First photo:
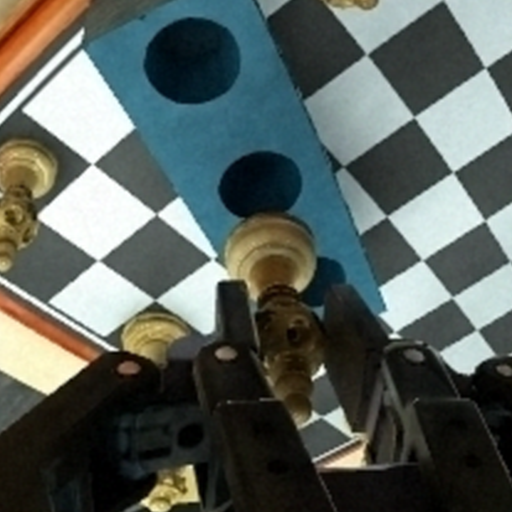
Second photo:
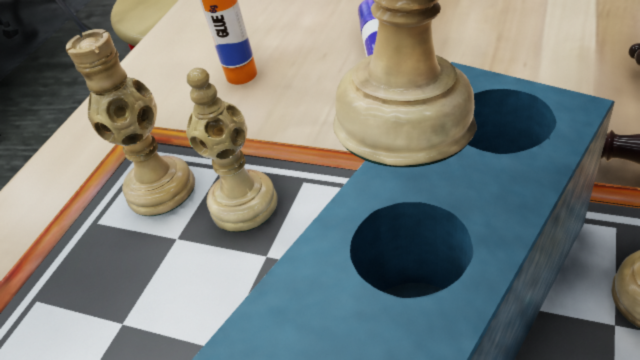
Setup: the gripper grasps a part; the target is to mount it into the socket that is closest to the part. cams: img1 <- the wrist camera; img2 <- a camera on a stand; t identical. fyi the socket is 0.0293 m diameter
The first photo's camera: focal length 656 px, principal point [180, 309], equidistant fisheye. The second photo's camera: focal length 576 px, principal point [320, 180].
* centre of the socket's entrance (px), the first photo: [261, 187]
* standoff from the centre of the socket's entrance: 3.55 cm
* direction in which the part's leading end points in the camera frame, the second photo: [0.07, 0.77, 0.63]

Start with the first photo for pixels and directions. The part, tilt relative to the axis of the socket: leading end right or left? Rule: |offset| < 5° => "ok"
ok
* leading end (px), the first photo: [269, 250]
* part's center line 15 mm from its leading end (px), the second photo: [405, 60]

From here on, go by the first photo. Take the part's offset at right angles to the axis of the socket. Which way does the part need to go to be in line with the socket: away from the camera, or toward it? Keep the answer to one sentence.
It needs to go away from the camera.

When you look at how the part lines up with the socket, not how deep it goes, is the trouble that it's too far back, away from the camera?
No
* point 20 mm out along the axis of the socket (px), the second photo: [406, 189]
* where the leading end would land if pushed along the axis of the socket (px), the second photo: [411, 236]
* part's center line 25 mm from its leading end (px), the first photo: [279, 301]
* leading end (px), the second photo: [403, 126]
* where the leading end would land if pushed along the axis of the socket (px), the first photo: [254, 182]

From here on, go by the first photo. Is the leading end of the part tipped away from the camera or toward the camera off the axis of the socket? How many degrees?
away, 7.5°

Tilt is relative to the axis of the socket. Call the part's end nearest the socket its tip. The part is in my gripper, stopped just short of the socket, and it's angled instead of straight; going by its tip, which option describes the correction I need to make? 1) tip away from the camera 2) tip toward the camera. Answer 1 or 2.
2
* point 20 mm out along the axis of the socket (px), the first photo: [269, 222]
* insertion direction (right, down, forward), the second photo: [0.15, 0.70, 0.70]
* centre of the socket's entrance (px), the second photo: [410, 246]

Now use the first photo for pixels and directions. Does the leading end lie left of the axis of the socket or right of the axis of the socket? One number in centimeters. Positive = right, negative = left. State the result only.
-0.19

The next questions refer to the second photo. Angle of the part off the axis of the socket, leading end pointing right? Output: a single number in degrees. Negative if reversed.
-4.7

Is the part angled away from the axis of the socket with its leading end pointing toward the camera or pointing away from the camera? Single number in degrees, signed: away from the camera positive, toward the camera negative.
-6.0
